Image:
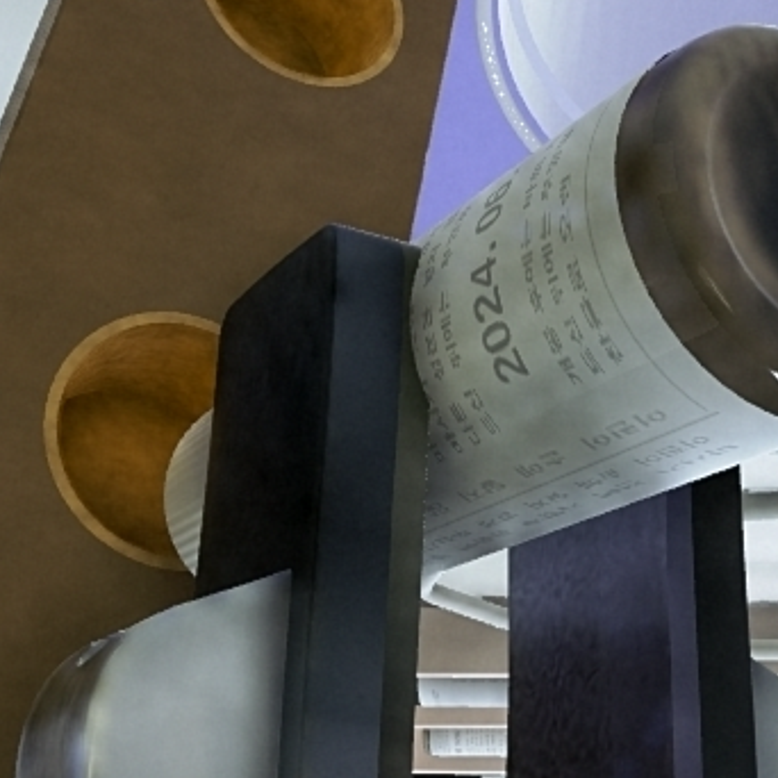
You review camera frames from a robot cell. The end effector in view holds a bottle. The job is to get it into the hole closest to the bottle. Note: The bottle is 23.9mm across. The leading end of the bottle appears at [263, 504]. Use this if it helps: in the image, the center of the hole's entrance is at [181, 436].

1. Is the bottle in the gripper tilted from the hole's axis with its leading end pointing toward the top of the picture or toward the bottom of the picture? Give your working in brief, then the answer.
Leading end at [263, 504]
50 mm back along its center line: [549, 350]
If it were straight, that would be at [531, 300]
The difference has a component of 44.8 px toward the bottom of the picture
At about 12.62 px/mm, that's 44.8 / 12.62 = 3.5 mm
Its rear end leans asin(3.5 / 50) = 4° that way, so its leading end points toward the top of the picture
Answer: Up
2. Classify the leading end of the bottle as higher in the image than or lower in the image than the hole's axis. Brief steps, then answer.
Leading end at [263, 504], hole at [181, 436]
Gap along the axis ≈ 4.2 mm
Pushed straight in, it lands at [247, 516]
Its miss has a component of 67.0 px toward the bottom of the picture
Scale that way ≈ 9.48 px/mm
Offset = 67.0 / 9.48 = 7.1 mm
Answer: Lower
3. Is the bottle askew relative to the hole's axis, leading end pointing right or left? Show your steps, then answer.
Leading end at [263, 504]
50 mm back along its center line: [549, 350]
If it were straight, that would be at [531, 300]
The difference has a component of 18.5 px right
At about 12.36 px/mm, that's 18.5 / 12.36 = 1.5 mm
Its rear end leans asin(1.5 / 50) = 2° that way, so its leading end points left
Answer: Left
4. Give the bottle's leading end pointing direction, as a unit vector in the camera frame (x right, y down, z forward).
[-0.52, 0.33, 0.79]
